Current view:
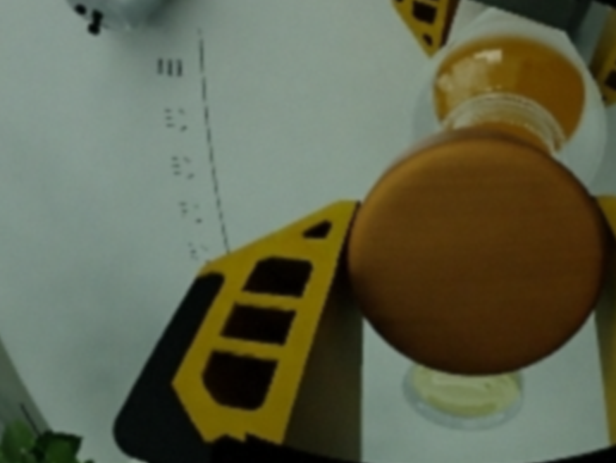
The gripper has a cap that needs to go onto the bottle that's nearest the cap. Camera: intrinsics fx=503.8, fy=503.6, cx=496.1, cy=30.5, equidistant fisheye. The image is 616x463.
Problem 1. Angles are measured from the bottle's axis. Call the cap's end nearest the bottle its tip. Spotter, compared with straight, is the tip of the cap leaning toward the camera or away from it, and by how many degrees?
Away from the camera, 14°
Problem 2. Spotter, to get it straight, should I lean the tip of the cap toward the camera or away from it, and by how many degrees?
Toward the camera, 14°
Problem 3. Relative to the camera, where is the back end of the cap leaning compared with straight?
Toward the camera
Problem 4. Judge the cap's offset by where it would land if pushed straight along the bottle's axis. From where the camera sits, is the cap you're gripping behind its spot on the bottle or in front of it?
Behind
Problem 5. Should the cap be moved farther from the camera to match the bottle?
No
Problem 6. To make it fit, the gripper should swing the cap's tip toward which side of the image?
Right
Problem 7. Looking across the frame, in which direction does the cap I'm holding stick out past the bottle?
To the left.
